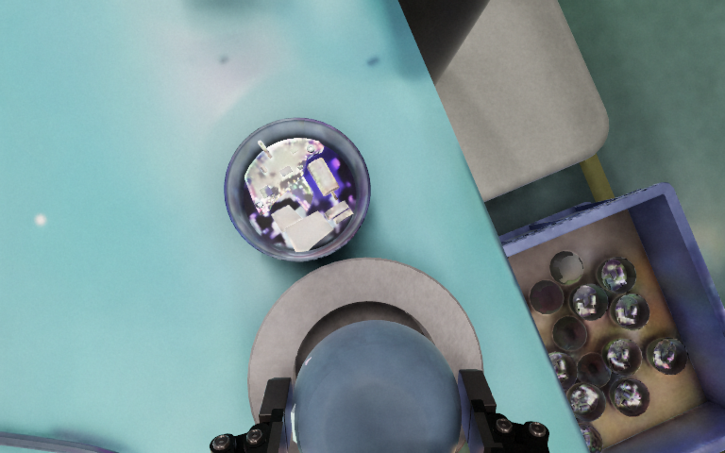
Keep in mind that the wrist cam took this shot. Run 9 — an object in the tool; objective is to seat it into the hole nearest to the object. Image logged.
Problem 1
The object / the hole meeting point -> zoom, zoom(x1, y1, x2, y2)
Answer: zoom(230, 163, 520, 453)
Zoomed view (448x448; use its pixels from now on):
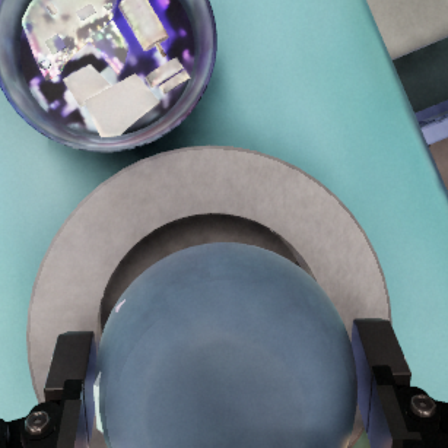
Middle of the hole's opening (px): (213, 329)
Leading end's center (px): (224, 371)
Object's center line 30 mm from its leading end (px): (229, 416)
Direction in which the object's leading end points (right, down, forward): [-0.01, 0.07, 1.00]
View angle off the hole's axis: 13.9 degrees
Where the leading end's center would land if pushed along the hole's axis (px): (214, 344)
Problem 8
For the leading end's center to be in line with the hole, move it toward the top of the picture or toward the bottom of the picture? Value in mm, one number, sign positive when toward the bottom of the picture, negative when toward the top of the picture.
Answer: -4
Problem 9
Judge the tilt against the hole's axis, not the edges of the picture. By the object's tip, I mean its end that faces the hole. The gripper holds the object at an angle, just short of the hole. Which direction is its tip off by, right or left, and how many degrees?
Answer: Right, 4.2 degrees
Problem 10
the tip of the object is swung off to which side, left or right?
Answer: right
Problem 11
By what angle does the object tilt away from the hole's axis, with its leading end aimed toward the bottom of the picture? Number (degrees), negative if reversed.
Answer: -0.8
